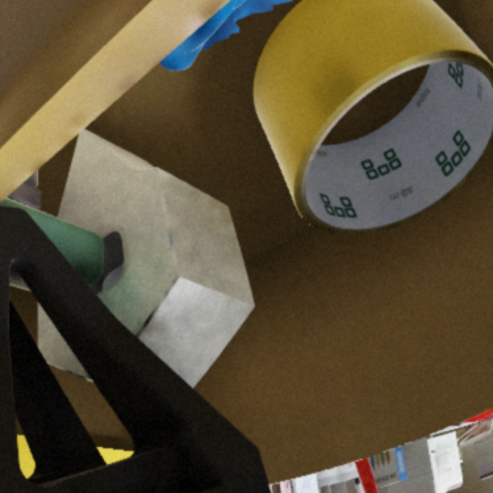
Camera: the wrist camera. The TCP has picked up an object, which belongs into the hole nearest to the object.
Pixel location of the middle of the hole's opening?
(93, 270)
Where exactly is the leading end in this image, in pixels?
(83, 270)
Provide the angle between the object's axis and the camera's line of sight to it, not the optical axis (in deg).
58°
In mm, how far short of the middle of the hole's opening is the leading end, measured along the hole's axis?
2.0 mm
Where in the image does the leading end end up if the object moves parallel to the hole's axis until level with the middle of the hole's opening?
(89, 272)
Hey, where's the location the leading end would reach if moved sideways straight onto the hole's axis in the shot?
(87, 268)
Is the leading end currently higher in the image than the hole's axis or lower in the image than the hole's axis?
Lower
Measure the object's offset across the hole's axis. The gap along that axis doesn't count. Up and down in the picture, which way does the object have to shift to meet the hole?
Up
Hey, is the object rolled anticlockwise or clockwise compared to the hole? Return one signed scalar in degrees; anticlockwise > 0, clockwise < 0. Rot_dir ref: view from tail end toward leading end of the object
-13
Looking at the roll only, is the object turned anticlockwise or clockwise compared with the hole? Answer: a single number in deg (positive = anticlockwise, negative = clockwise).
-13
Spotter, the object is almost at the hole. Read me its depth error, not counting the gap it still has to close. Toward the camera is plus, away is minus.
-1.6 mm
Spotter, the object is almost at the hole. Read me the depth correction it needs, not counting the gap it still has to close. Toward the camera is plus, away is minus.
+1.6 mm
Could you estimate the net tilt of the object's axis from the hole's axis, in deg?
0°
